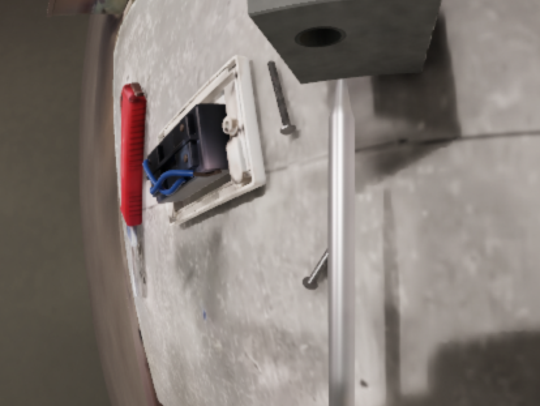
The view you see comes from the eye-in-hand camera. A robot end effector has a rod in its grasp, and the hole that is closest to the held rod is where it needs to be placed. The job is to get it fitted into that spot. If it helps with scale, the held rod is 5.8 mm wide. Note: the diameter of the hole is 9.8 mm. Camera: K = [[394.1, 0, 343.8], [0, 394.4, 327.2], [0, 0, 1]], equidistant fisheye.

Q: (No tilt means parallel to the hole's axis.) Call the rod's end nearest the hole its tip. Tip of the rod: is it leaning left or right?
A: Right.
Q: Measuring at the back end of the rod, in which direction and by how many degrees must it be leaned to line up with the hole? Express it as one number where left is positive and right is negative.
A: -5°
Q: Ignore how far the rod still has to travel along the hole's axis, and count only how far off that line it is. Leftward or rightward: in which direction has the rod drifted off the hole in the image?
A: Rightward
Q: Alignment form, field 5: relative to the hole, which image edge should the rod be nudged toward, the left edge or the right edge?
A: Left edge
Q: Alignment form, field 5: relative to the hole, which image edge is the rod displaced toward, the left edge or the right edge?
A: Right edge
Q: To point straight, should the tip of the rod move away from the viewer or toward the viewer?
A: toward
